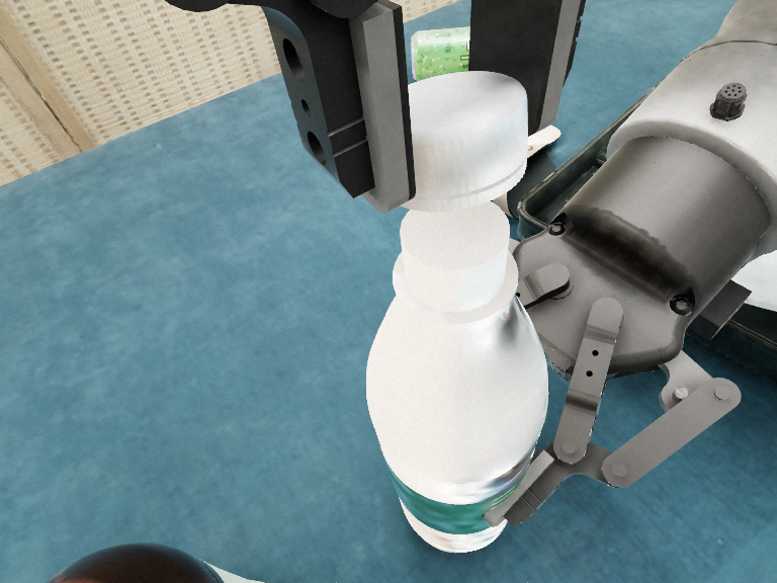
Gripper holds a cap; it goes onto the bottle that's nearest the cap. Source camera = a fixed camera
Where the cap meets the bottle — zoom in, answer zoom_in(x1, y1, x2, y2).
zoom_in(280, 20, 570, 310)
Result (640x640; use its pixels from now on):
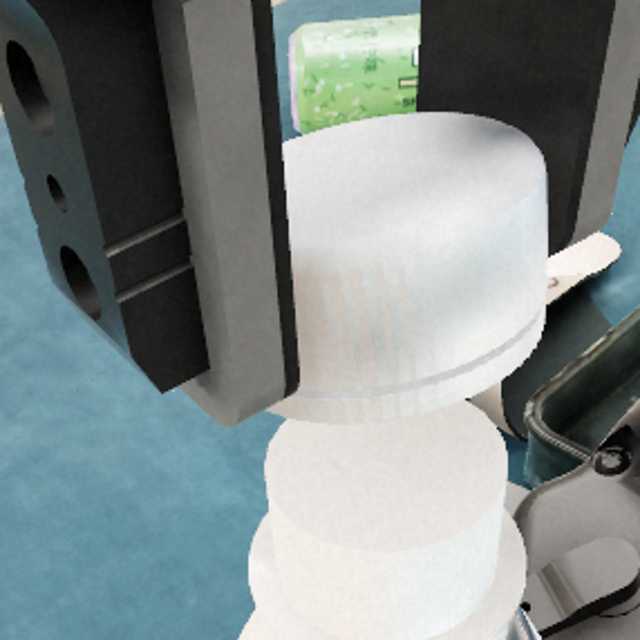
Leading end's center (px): (382, 338)
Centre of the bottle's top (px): (384, 459)
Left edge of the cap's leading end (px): (230, 361)
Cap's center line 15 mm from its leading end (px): (362, 195)
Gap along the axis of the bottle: 8.6 mm
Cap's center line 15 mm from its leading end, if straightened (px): (382, 207)
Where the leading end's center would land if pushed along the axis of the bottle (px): (382, 402)

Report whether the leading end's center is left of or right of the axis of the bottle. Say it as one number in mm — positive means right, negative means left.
-0.2

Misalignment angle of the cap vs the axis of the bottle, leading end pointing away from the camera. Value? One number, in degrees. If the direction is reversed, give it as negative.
-10.6

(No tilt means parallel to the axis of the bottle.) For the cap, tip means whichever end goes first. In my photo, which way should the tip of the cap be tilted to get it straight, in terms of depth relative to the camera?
Away from the camera

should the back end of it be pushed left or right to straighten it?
right

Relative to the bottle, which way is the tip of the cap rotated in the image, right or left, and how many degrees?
Right, 7.3 degrees

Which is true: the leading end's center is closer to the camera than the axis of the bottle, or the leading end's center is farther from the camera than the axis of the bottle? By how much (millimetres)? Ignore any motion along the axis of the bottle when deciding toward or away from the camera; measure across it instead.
Farther, 8.9 mm
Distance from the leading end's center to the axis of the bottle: 8.9 mm
